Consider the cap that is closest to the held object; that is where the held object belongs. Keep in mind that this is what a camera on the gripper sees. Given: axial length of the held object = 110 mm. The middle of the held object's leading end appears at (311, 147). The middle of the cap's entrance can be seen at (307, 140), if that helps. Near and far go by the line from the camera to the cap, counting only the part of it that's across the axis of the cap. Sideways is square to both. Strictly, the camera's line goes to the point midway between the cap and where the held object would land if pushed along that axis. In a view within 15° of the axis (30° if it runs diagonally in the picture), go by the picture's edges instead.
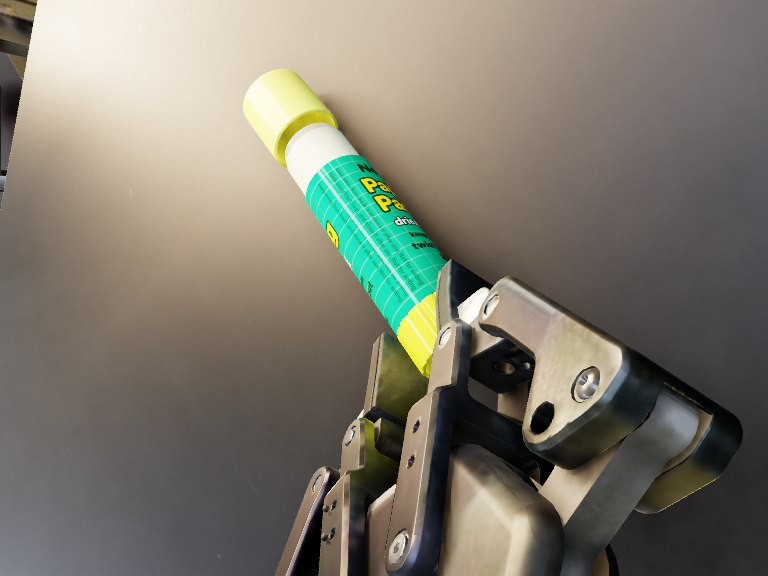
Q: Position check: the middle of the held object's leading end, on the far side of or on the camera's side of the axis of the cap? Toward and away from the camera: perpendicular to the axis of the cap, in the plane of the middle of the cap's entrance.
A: Far side

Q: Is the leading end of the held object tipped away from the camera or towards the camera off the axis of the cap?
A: Away

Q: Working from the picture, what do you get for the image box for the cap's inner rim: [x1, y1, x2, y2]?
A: [277, 111, 335, 167]

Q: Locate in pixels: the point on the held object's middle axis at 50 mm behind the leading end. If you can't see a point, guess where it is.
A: (370, 228)

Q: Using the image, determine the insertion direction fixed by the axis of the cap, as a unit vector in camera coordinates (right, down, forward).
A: [-0.54, -0.72, 0.43]

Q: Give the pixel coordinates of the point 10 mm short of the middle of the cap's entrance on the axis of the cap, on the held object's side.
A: (319, 155)

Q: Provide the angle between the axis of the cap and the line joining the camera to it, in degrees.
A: 49 degrees

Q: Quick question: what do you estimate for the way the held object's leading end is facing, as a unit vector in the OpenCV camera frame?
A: [-0.51, -0.72, 0.47]

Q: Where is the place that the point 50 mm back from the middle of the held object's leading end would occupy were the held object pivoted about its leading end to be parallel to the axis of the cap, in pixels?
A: (375, 228)

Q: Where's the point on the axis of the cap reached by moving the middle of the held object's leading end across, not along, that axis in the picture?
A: (310, 144)

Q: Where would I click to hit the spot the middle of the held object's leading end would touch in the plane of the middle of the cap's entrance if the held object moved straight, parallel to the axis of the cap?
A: (308, 143)
